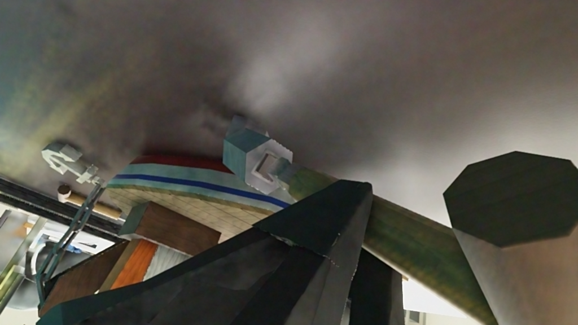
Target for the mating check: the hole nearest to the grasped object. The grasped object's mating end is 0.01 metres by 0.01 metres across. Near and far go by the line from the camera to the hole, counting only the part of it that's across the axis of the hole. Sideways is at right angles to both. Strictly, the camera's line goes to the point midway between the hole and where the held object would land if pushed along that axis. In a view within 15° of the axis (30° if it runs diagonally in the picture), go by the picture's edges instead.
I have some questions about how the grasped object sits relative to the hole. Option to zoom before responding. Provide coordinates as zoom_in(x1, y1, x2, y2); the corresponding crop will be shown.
zoom_in(230, 130, 330, 230)
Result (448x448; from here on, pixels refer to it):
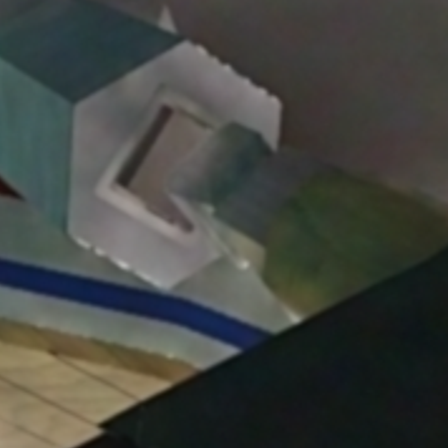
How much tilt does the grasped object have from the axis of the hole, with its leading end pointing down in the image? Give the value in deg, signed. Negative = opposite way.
1
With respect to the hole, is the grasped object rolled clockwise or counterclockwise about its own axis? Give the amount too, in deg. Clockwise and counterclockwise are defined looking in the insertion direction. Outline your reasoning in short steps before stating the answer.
Across its leading end, its midline runs from (179, 206) to (238, 151)
Matched to the hole, that would run from (188, 213) to (229, 143)
So it's rolled about 18° clockwise
Answer: 18 deg clockwise
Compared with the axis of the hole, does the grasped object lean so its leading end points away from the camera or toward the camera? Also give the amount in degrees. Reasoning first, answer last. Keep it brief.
Leading end at (209, 178)
30 mm back along its center line: (357, 259)
If it were straight, that would be at (349, 264)
The difference has a component of 4.3 px away from the camera
At about 9.63 px/mm, that's 4.3 / 9.63 = 0.4 mm
Its back end leans asin(0.4 / 30) = 1° that way, so its leading end points toward the camera
Answer: 1 deg toward
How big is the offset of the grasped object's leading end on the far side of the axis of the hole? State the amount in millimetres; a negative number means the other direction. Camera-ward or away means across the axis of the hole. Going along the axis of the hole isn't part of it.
2.5
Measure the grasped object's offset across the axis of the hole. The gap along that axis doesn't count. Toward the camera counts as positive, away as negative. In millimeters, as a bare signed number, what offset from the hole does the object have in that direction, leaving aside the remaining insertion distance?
-2.5
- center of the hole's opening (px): (176, 167)
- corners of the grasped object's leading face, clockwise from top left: (156, 177), (215, 122), (259, 179), (202, 234)
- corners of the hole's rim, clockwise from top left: (163, 95), (243, 146), (189, 235), (107, 188)
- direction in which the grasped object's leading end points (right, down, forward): [-0.46, -0.21, 0.86]
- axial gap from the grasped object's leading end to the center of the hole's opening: 2.9 mm
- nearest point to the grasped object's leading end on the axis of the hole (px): (187, 173)
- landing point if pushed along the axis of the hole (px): (198, 171)
